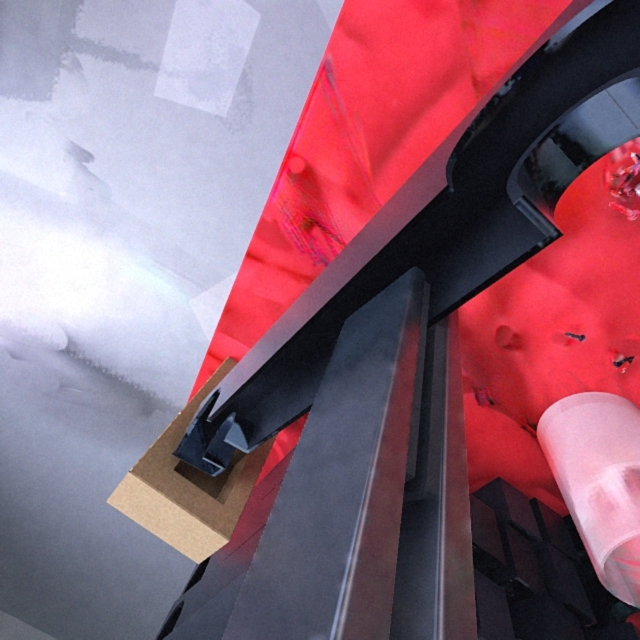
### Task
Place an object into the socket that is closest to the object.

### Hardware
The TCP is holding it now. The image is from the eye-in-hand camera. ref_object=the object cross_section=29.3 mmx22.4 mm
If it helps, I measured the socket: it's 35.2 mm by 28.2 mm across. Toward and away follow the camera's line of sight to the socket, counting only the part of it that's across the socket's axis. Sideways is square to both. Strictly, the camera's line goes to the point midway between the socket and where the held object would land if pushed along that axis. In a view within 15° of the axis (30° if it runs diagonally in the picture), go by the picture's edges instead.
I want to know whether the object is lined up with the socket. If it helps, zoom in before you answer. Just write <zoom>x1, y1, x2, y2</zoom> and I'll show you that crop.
<zoom>60, 280, 380, 600</zoom>
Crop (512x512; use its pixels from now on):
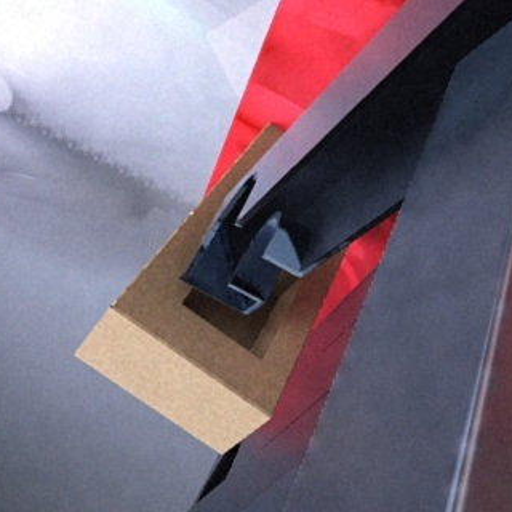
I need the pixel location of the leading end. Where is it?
[236, 252]
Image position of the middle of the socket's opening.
[251, 284]
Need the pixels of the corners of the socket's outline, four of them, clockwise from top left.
[242, 219], [309, 268], [262, 360], [181, 303]
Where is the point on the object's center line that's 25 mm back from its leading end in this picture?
[270, 222]
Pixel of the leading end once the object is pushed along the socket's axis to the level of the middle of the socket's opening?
[226, 263]
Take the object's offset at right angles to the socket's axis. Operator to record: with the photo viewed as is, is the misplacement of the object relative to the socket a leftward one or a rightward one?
Leftward
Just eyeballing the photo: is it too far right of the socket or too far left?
It's too far left.
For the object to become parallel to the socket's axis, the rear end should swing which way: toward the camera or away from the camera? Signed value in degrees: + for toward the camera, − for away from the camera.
-9
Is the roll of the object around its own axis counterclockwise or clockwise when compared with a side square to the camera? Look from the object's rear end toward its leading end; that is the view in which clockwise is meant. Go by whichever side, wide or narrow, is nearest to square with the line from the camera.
counterclockwise
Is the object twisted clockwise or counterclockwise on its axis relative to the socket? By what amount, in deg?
8° counterclockwise
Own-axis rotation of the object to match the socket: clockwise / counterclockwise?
clockwise
